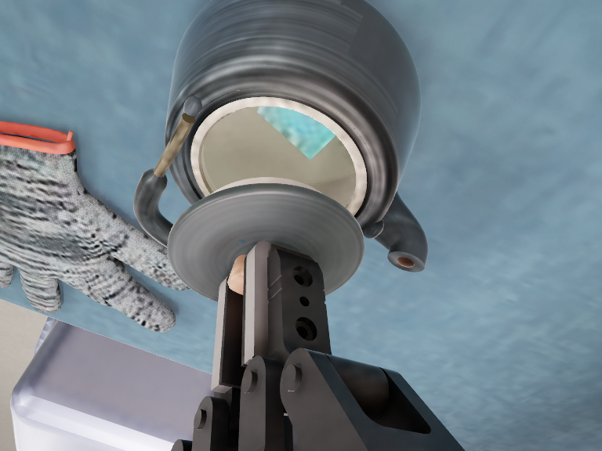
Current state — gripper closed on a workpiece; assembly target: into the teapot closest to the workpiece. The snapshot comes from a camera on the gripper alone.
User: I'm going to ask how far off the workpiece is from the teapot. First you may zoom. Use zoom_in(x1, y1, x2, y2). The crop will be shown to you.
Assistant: zoom_in(110, 0, 430, 320)
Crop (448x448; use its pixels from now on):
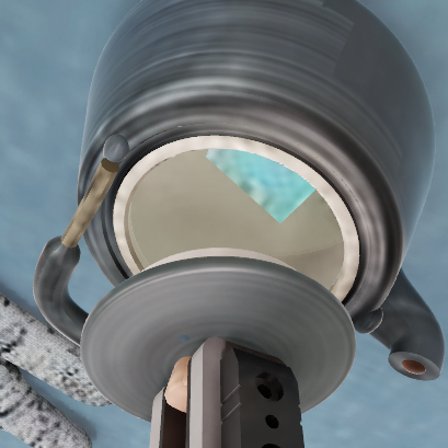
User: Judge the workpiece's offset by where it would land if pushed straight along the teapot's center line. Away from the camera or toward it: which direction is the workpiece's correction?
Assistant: Toward the camera.
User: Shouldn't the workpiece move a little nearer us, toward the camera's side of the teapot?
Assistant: Yes
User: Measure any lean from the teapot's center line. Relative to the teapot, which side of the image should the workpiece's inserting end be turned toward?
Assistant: Right
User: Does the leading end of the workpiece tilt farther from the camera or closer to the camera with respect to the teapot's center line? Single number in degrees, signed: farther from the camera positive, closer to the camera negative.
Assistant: -0.8
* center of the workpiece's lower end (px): [219, 320]
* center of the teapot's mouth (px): [233, 248]
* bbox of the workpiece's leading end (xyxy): [116, 246, 321, 378]
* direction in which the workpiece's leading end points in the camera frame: [-0.06, -0.76, 0.65]
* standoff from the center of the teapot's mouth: 12.8 mm
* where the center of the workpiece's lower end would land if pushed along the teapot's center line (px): [231, 284]
